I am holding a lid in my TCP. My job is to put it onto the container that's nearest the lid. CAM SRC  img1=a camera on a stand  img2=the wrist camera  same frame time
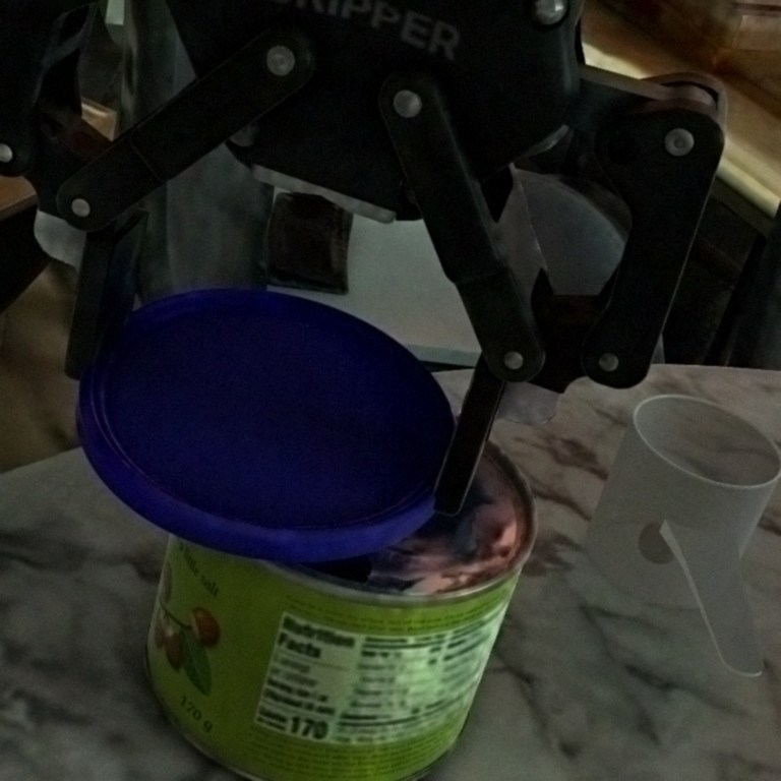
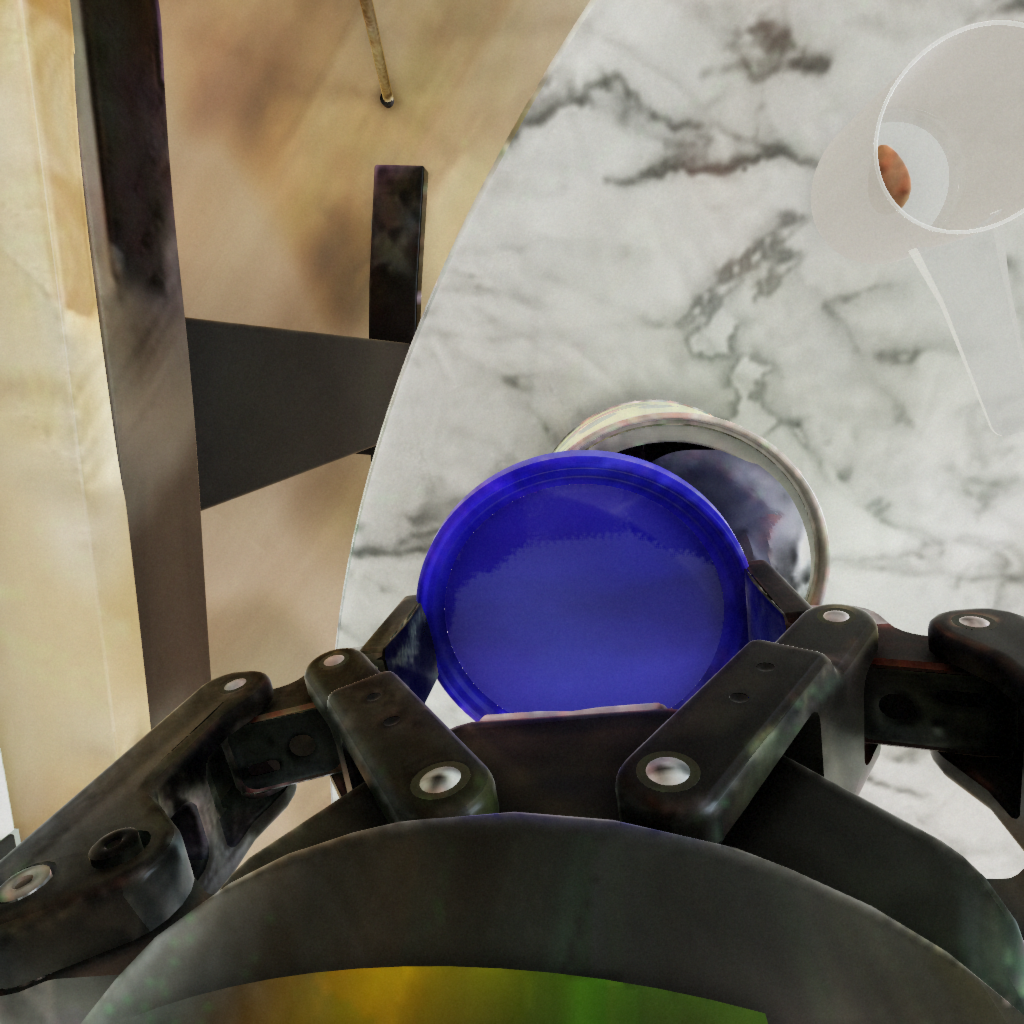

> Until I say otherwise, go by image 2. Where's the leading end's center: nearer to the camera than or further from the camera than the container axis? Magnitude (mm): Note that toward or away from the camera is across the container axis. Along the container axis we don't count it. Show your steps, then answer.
Image 2: leading end at [580, 610], container at [665, 569]
Image 1: leading end at [268, 426], container at [364, 476]
Let g be the gap along the axis, d the offset away from image 2's camera, and s the offset to the right in image 2
s ≈ -23.7 mm
In image 2 it looks 3.7 mm out along the axis: 0.34 g + 0.92 d + 0.19 s = 3.7
In image 1 it looks 4.9 mm out along the axis: 0.82 g - 0.57 d - 0.05 s = 4.9
Solving: g = 8.5 mm, d = 5.8 mm
Answer: further, 5.8 mm
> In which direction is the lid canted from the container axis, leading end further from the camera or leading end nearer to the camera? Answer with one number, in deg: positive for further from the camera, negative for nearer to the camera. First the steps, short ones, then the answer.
If it were straight, the lid would be seen about 23° from end-on
It's seen about 28° from end-on
Its rear end leans 28 - 23 = 5° further from the camera, so its leading end points nearer to the camera
Answer: -5
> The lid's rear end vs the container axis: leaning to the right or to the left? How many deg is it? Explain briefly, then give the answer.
Leading end at [580, 610]
10 mm back along its center line: [580, 630]
If it were straight, that would be at [579, 626]
The difference has a component of 0.8 px to the right
At about 4.03 px/mm, that's 0.8 / 4.03 = 0.2 mm
Its rear end leans asin(0.2 / 10) = 1° that way, so its leading end points to the left
Answer: right, 1°
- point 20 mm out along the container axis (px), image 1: [385, 406]
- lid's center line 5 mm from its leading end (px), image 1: [272, 409]
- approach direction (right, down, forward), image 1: [-0.24, 0.82, 0.52]
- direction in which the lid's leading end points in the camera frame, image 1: [-0.23, 0.76, 0.60]
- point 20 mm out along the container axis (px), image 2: [675, 597]
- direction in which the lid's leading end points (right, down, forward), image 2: [0.10, -0.33, 0.94]
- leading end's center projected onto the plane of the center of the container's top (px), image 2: [581, 598]
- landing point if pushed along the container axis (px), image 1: [261, 456]
